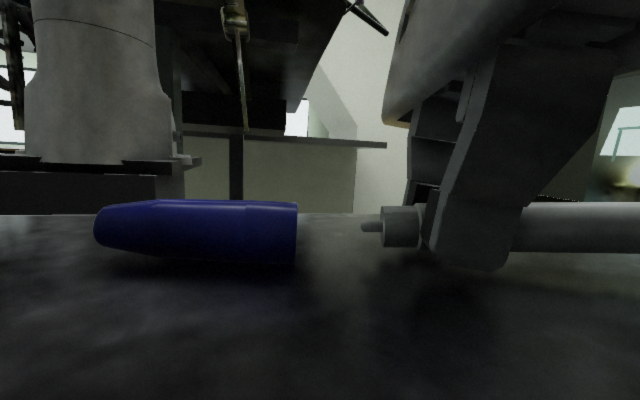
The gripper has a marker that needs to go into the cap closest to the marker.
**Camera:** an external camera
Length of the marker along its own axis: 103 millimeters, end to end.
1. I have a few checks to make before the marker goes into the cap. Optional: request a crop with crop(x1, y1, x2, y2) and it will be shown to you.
crop(270, 130, 460, 320)
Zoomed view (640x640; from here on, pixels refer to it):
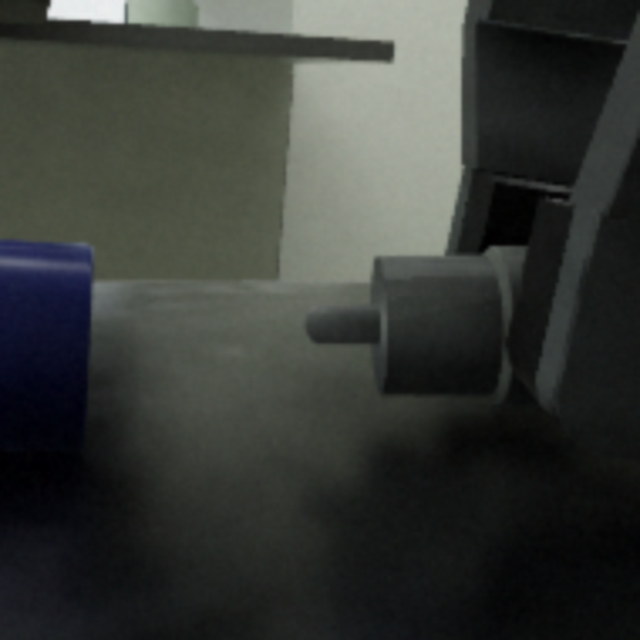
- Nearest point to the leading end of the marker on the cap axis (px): (330, 356)
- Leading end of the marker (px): (304, 324)
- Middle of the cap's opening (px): (89, 346)
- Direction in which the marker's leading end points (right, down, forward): [-0.99, 0.01, 0.10]
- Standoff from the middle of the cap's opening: 21.5 mm
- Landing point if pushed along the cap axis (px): (90, 315)
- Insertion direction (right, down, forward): [-1.00, -0.05, -0.09]
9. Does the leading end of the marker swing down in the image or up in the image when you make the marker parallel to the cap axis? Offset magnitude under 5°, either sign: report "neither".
neither
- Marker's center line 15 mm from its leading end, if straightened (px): (448, 330)
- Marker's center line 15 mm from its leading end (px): (457, 325)
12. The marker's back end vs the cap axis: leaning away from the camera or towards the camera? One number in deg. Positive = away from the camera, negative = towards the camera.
-11
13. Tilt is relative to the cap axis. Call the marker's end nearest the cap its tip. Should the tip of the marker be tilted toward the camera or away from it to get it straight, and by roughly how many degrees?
Toward the camera, 11°
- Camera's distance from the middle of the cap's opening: 8.0 cm
